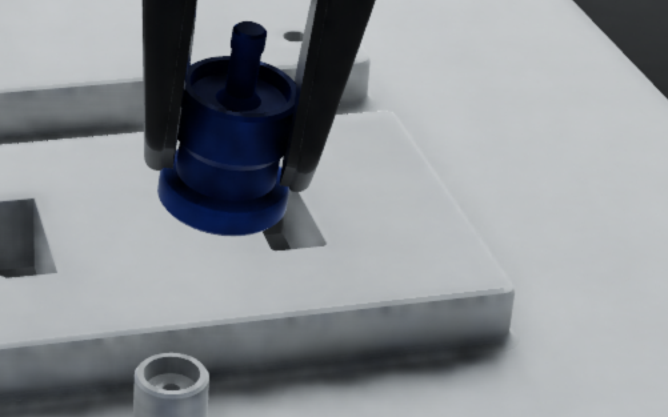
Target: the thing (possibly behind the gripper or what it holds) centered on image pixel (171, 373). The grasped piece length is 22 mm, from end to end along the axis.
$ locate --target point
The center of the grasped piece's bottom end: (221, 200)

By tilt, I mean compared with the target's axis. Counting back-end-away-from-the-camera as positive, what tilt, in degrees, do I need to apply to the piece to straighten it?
3 degrees
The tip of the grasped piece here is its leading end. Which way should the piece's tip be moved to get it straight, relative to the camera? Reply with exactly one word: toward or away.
toward
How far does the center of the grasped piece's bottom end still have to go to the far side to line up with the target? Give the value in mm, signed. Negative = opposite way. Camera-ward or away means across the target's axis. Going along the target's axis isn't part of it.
-7
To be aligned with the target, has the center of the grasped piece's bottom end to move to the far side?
no
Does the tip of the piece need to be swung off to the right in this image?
Yes.
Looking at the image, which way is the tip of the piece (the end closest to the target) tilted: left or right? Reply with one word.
left
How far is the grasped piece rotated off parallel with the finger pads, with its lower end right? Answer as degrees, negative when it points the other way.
0
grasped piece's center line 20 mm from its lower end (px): (248, 41)
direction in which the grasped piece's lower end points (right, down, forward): [-0.12, 0.83, 0.54]
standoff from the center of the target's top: 18 mm
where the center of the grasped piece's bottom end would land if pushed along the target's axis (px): (215, 337)
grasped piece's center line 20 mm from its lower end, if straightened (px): (228, 35)
